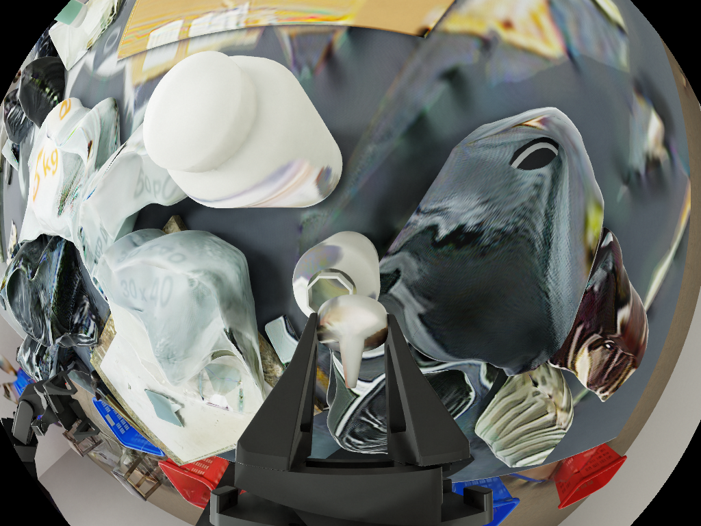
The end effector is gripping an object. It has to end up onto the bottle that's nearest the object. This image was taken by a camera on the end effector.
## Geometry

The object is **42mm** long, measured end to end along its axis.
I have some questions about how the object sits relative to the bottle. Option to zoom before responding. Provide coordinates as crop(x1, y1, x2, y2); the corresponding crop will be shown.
crop(270, 230, 460, 420)
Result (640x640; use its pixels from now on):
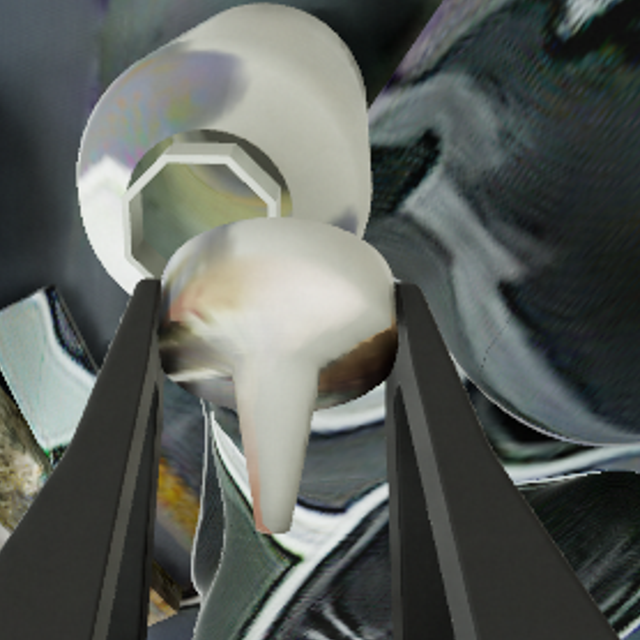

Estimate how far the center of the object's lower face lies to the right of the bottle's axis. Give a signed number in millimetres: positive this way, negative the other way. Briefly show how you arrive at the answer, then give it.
Leading end at (278, 289), bottle at (198, 231)
Gap along the axis ≈ 24.8 mm
Pushed straight on, it lands at (288, 237)
Its miss has a component of 86.8 px to the right
Scale that way ≈ 5.34 px/mm
Offset = 86.8 / 5.34 = 16.3 mm
=> 16.3

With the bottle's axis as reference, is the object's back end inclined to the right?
yes

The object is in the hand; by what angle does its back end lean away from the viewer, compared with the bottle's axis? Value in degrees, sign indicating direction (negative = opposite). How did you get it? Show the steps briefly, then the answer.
Leading end at (278, 289)
30 mm back along its center line: (274, 458)
If it were straight, that would be at (259, 378)
The difference has a component of 87.2 px away from the viewer
At about 6.25 px/mm, that's 87.2 / 6.25 = 14.0 mm
Its back end leans asin(14.0 / 30) = 28° that way, so its leading end points toward the viewer
=> 28
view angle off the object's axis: 54°
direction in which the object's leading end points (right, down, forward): [0.02, -0.67, 0.74]
